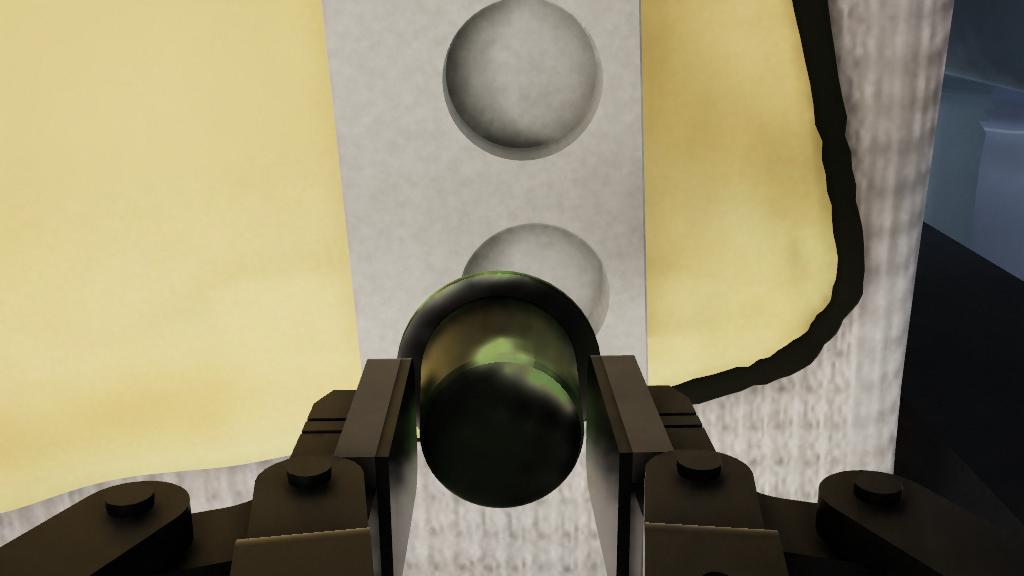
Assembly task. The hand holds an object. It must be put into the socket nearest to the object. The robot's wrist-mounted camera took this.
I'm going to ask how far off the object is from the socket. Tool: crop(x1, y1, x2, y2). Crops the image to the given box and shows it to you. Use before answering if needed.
crop(330, 90, 800, 560)
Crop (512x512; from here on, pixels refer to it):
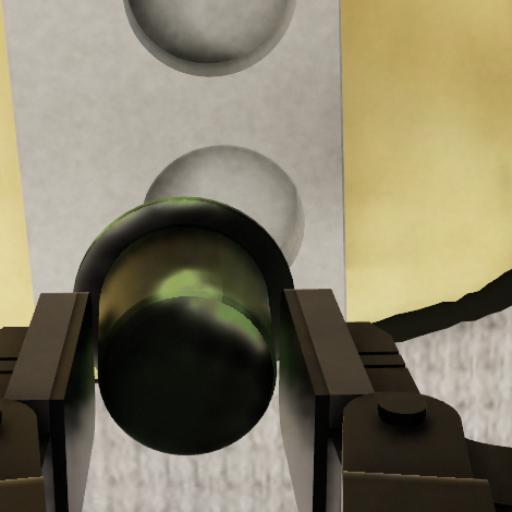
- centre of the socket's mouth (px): (222, 225)
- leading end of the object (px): (184, 302)
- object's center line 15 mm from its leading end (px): (185, 339)
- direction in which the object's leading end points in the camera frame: [-0.03, -0.27, 0.96]
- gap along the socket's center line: 76 mm
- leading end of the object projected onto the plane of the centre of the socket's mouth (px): (183, 174)
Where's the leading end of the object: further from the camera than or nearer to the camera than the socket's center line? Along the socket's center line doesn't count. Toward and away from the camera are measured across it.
nearer
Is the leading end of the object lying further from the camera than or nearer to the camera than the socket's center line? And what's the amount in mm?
12 mm nearer
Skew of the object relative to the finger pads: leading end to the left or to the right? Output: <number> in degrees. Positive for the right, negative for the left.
0
